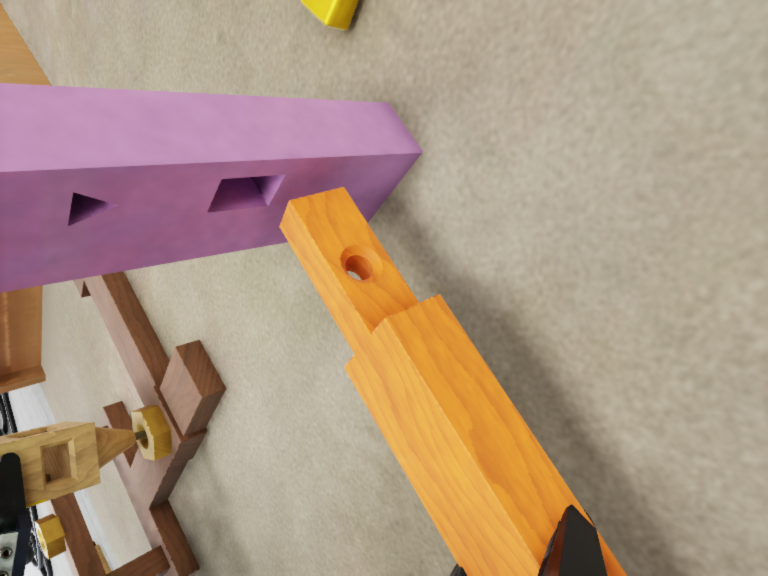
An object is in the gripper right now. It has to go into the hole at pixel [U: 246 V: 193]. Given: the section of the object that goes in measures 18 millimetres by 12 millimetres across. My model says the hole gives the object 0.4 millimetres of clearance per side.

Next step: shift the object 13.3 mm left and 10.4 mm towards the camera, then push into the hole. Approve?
Not yet. Roll the object 10° clockwise, as seen from its tail end. Then make that move, and slide it straight in.
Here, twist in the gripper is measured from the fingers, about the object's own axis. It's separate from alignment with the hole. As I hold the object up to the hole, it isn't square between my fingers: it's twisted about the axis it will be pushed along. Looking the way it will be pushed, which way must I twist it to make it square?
Clockwise
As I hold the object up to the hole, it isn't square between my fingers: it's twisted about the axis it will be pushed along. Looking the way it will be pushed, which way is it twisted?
Counterclockwise
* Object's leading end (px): (311, 206)
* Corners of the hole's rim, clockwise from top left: (221, 179), (285, 174), (268, 205), (206, 212)
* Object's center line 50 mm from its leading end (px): (405, 357)
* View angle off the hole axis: 58°
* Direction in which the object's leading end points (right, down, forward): [-0.52, -0.81, 0.27]
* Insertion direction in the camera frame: [-0.51, -0.82, 0.28]
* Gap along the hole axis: 7.1 mm
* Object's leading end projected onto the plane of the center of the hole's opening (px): (299, 186)
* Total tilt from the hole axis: 1°
